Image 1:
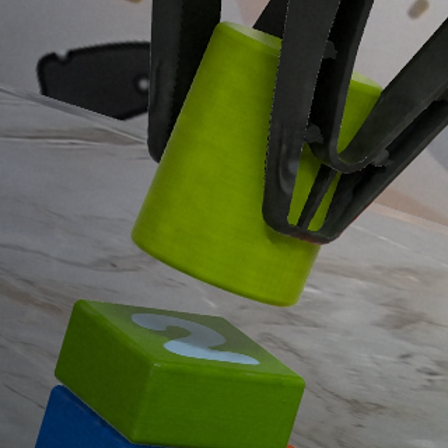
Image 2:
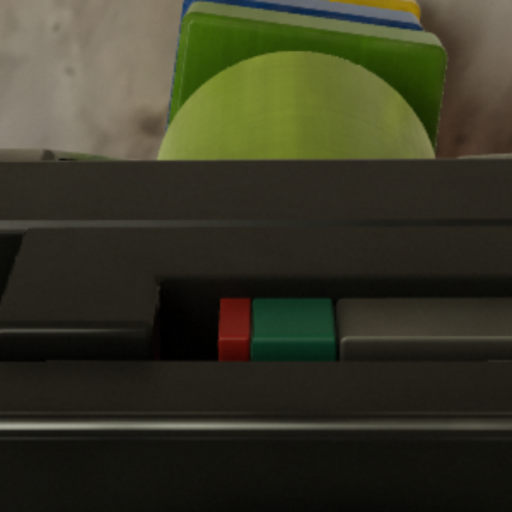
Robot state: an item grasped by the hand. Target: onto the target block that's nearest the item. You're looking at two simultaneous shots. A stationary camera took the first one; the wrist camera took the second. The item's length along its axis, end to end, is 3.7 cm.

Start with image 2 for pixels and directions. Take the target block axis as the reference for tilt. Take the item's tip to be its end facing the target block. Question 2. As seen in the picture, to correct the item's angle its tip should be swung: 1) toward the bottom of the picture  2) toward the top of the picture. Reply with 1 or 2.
1

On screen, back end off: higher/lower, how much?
Lower, 9°
